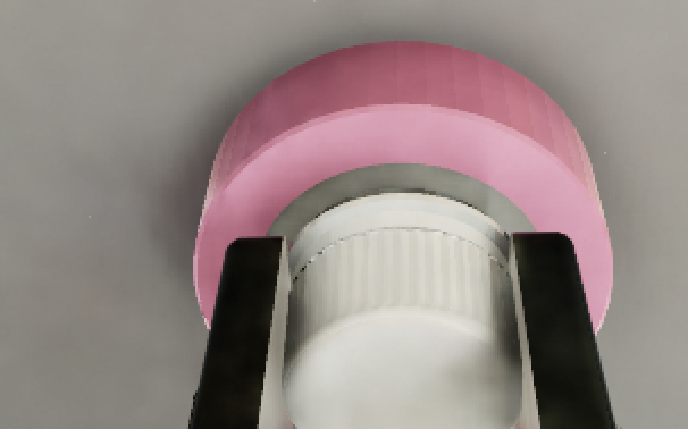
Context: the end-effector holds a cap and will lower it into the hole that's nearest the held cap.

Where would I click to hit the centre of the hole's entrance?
[401, 284]
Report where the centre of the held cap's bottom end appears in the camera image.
[401, 278]
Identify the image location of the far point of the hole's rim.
[402, 374]
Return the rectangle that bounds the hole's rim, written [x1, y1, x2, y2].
[283, 187, 521, 374]
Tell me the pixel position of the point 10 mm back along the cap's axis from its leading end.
[403, 350]
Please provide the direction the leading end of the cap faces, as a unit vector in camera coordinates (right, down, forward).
[0.02, -0.57, 0.82]
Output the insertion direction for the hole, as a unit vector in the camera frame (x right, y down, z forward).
[0.03, -0.46, 0.89]
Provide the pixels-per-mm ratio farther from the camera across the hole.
6.3
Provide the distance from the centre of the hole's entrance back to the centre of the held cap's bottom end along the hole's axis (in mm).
9.8
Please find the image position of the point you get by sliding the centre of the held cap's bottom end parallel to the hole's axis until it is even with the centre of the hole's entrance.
[401, 225]
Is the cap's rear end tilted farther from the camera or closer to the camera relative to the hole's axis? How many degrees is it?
8 degrees farther
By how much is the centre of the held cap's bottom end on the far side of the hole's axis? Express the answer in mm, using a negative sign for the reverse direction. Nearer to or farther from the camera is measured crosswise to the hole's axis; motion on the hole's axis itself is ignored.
-9.2
